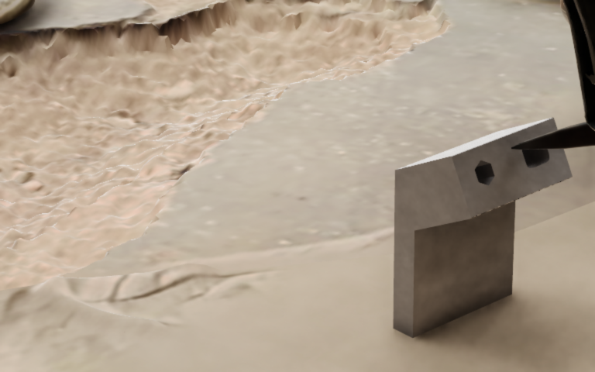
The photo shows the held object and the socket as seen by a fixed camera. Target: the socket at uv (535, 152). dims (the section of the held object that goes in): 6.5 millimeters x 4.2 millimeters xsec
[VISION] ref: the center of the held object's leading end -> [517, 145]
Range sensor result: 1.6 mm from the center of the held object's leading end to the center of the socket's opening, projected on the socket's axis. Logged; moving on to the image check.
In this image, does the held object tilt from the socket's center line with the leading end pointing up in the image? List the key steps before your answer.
Leading end at [517, 145]
30 mm back along its center line: [588, 133]
If it were straight, that would be at [587, 128]
The difference has a component of 5.1 px down in the image
At about 3.53 px/mm, that's 5.1 / 3.53 = 1.4 mm
Its tail end leans asin(1.4 / 30) = 3° that way, so its leading end points up in the image
Answer: yes

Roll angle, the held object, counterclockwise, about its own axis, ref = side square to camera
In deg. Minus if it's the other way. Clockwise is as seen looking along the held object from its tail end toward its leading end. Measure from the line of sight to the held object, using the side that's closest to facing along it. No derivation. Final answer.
+9

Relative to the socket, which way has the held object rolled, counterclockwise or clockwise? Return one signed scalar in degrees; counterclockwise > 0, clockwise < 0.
+1

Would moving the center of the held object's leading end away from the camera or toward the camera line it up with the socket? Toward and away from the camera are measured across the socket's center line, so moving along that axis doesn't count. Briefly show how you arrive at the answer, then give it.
Leading end at [517, 145], socket at [535, 152]
Gap along the axis ≈ 1.6 mm
Pushed straight in, it lands at [513, 146]
Its miss has a component of 19.7 px toward the camera
Scale that way ≈ 2.47 px/mm
Offset = 19.7 / 2.47 = 8.0 mm
Answer: away
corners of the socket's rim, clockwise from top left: [520, 145], [543, 136], [551, 160], [528, 169]
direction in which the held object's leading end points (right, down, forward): [-0.59, 0.10, 0.80]
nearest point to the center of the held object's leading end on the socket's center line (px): [539, 152]
